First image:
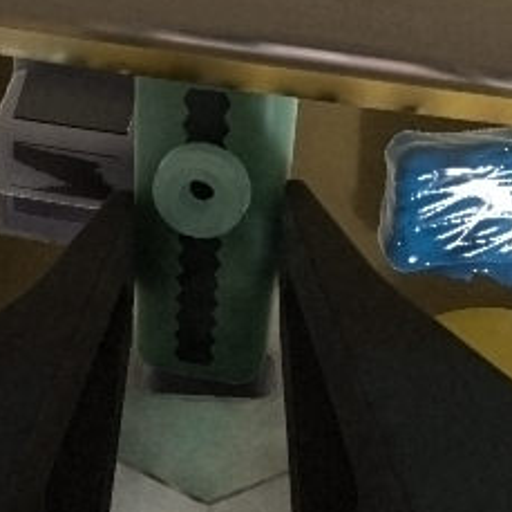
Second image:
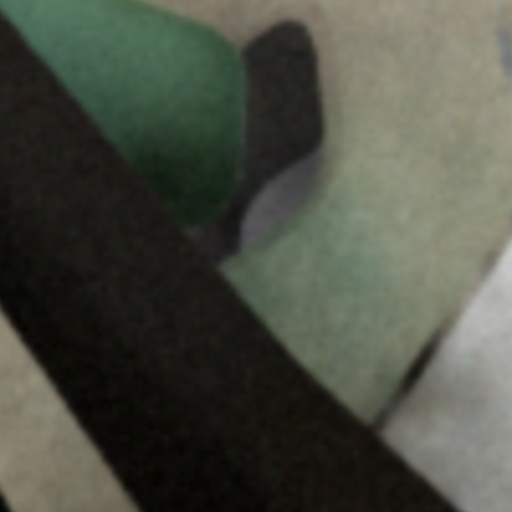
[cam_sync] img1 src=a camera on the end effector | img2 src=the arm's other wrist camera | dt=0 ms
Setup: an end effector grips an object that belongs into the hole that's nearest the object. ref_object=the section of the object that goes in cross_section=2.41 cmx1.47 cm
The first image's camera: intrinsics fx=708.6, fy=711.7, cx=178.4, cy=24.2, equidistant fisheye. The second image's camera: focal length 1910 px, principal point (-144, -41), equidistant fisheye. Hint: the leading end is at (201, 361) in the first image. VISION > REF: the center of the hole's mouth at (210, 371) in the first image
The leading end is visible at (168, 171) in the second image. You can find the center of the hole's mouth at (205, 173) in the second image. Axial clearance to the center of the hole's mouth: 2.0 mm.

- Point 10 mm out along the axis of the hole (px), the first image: (213, 330)
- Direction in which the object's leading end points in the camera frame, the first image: [-0.04, 0.98, 0.22]
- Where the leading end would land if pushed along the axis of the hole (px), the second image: (189, 179)
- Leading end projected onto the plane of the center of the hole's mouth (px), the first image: (200, 369)
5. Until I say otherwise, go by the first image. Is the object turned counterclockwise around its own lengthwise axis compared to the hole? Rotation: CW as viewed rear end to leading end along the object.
No
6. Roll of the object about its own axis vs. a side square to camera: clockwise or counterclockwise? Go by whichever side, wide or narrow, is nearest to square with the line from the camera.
Clockwise
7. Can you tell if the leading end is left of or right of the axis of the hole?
Left
